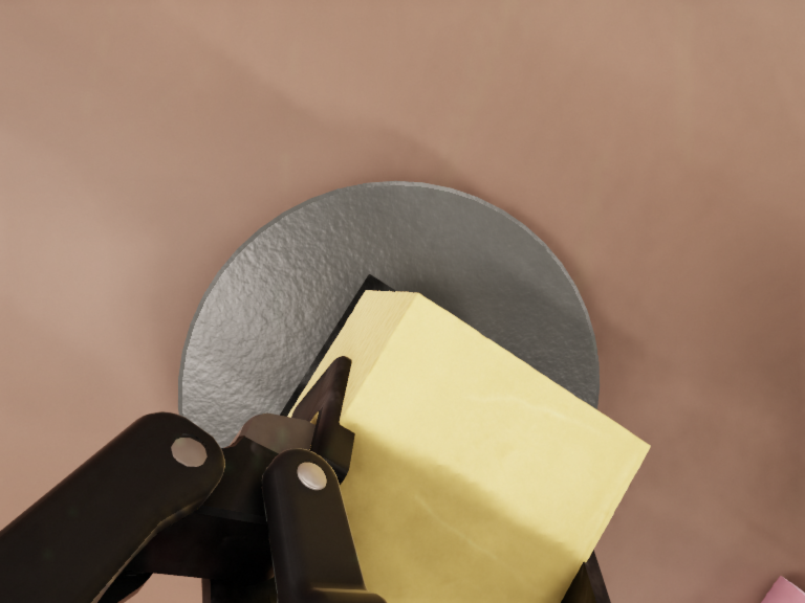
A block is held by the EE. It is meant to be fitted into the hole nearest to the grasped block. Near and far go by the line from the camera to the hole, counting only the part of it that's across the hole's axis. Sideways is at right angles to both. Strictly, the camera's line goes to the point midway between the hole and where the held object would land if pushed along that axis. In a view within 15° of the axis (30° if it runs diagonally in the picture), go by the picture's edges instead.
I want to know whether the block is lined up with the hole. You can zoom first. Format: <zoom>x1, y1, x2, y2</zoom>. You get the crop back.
<zoom>220, 113, 710, 603</zoom>
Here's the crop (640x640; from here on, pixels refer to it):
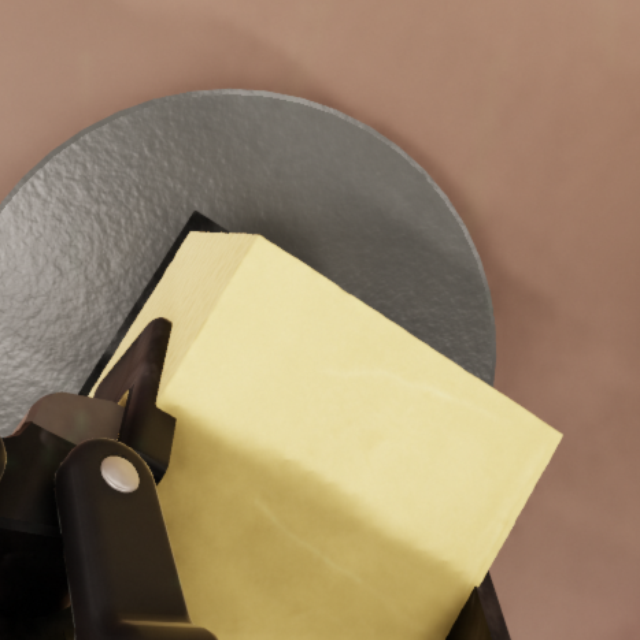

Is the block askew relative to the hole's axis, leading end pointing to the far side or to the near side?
Far side

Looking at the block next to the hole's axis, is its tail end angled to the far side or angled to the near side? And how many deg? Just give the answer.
Near side, 3 deg

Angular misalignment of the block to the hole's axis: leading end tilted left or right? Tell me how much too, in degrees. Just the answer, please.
Left, 8 deg

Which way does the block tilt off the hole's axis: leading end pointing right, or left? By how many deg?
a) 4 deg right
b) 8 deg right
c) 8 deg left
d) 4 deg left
c

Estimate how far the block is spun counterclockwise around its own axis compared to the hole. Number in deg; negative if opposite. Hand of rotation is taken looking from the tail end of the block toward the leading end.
0
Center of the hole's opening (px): (233, 371)
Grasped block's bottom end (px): (234, 413)
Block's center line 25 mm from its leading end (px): (264, 443)
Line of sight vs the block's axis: 19 deg
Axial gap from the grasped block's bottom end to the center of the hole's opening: 31.1 mm
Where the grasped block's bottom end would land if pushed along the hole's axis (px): (220, 373)
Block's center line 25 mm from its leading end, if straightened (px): (250, 457)
